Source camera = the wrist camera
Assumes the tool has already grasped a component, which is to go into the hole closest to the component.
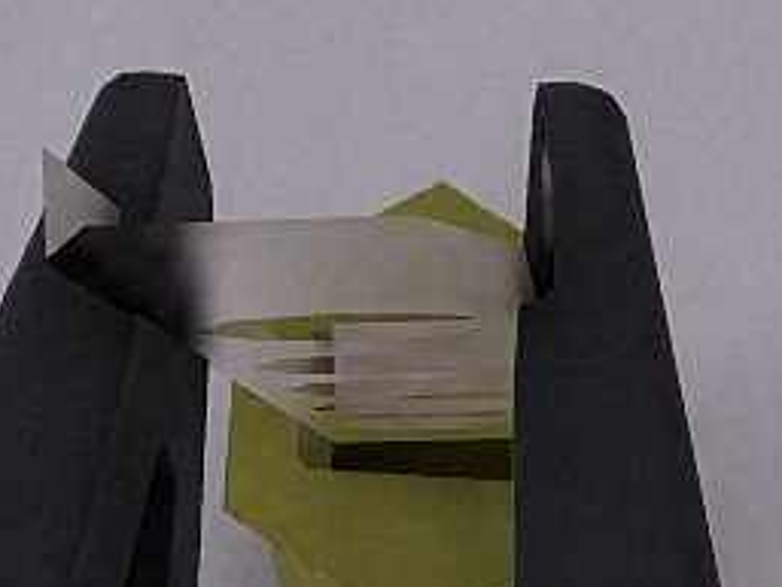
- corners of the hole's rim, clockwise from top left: (304, 330), (563, 345), (556, 484), (295, 467)
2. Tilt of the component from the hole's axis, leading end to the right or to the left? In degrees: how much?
right, 0.5°
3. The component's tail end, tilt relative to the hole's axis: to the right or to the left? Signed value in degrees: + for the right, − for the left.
-0.5
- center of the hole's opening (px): (429, 406)
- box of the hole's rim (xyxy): [295, 330, 563, 484]
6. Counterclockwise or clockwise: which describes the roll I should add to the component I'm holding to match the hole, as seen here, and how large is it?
Clockwise, 4.9°.
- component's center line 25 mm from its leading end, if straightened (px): (434, 333)
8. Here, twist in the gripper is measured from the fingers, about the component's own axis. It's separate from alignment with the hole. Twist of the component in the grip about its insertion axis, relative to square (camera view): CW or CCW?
CCW
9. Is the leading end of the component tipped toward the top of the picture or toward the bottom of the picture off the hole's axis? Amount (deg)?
up, 0.6°
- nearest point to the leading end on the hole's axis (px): (422, 393)
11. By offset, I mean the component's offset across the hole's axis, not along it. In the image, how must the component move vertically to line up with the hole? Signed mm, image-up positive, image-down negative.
-0.9 mm
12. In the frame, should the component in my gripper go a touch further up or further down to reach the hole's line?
down
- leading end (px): (453, 380)
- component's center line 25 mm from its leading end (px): (430, 337)
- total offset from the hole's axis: 2.2 mm
